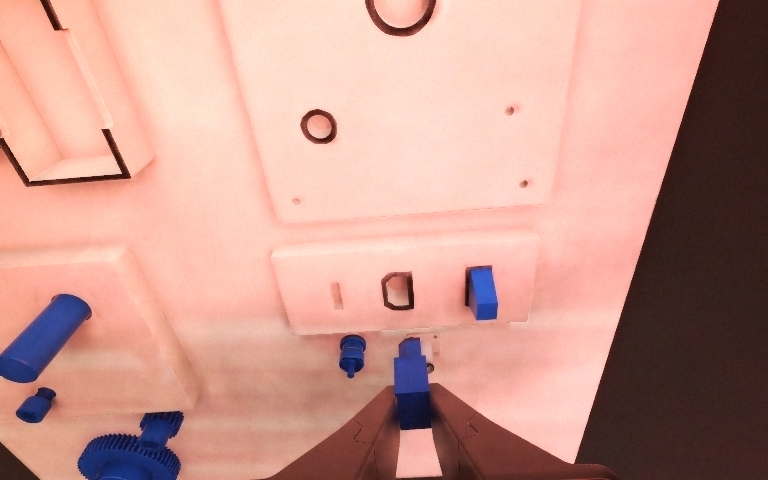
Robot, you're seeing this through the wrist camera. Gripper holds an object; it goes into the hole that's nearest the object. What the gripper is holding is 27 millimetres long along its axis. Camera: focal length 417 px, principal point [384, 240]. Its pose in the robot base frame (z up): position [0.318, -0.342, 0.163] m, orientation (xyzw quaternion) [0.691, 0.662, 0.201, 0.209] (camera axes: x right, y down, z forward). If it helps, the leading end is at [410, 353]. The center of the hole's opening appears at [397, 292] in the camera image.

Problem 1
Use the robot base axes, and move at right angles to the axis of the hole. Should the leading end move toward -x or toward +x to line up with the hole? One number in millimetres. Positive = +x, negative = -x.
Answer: -6.0
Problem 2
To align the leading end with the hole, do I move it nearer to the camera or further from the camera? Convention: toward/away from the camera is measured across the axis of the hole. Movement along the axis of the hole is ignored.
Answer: nearer
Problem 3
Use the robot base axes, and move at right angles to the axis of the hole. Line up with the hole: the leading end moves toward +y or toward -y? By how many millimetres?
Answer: 4.3 mm -y
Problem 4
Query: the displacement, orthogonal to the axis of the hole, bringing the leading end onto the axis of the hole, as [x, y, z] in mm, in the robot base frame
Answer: [-6.0, -4.3, 0.0]
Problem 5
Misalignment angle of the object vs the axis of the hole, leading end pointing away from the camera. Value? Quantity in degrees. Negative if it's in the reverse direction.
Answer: +1.3
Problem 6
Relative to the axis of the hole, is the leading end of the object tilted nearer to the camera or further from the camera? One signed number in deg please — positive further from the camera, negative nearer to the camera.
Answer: +1.3
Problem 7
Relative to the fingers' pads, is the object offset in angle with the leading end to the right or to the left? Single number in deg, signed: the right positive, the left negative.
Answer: 0.0
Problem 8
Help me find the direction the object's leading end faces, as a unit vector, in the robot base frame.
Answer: [0.02, 0.00, -1.00]
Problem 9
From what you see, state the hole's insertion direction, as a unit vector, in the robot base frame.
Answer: [0.00, 0.00, -1.00]
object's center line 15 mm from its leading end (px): [412, 383]
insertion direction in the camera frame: [0.00, -0.56, 0.83]
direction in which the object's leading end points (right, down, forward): [0.00, -0.54, 0.84]
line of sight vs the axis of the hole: 40.9°
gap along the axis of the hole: 31.2 mm
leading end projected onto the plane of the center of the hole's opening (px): [406, 301]
